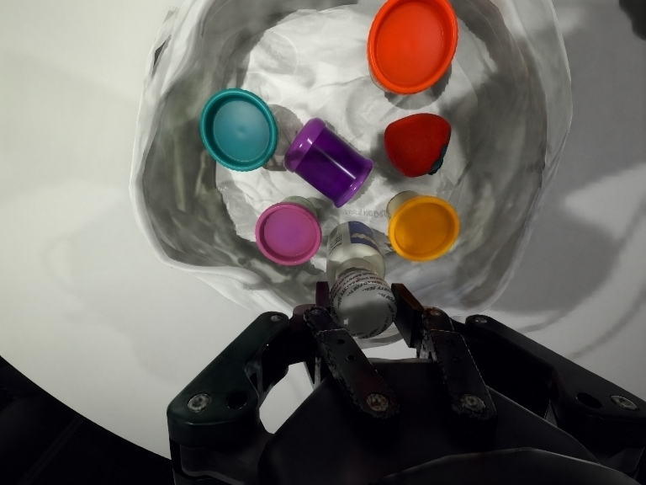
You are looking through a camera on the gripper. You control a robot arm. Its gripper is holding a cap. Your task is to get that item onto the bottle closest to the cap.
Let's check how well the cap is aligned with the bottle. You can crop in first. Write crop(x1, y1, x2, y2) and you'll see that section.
crop(270, 220, 400, 350)
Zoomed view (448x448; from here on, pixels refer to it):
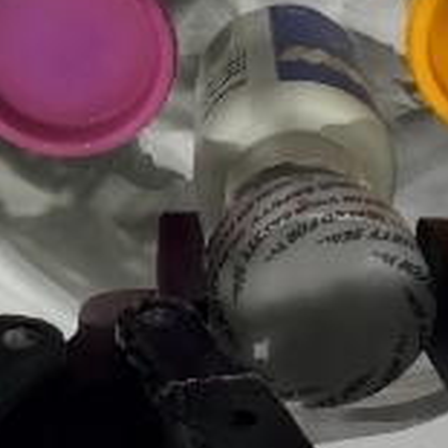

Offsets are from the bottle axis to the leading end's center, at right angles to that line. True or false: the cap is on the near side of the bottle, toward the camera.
True

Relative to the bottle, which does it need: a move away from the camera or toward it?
away

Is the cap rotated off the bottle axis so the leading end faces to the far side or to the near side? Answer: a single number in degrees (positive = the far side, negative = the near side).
0

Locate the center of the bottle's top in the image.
(302, 231)

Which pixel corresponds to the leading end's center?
(304, 260)

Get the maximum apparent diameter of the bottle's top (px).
161 px

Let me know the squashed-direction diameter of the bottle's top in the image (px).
136 px

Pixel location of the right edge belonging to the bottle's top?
(383, 220)

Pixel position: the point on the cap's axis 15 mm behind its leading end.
(318, 309)

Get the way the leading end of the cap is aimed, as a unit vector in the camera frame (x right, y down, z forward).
[-0.03, -0.37, 0.93]

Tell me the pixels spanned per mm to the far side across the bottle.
4.2

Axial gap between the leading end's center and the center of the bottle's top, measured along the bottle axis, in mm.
17.4 mm

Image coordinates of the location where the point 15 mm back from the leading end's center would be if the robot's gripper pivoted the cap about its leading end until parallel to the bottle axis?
(312, 310)

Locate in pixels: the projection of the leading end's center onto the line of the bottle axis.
(309, 281)

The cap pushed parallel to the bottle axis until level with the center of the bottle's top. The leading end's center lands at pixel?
(297, 211)
